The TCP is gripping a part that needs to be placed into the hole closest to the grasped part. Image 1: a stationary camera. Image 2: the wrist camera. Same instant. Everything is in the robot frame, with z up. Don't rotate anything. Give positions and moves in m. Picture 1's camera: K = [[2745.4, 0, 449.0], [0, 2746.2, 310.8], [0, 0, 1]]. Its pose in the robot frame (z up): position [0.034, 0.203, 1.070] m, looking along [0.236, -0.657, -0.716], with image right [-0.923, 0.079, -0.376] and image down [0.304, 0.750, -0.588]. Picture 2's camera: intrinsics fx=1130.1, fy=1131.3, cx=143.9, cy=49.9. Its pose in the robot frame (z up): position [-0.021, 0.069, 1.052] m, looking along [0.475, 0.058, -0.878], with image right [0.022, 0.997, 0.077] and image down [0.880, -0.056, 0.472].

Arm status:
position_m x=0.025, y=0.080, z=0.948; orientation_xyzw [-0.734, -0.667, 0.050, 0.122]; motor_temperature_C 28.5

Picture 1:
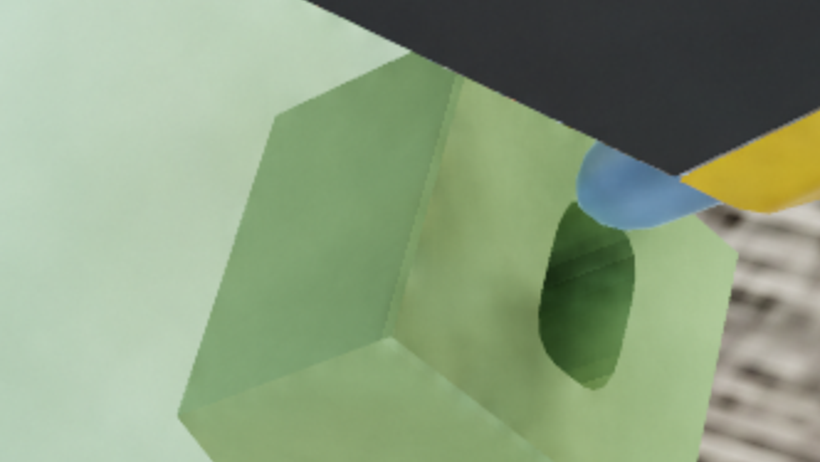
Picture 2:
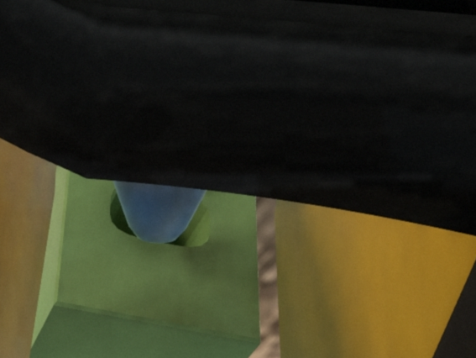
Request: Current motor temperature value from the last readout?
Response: 28.5 C
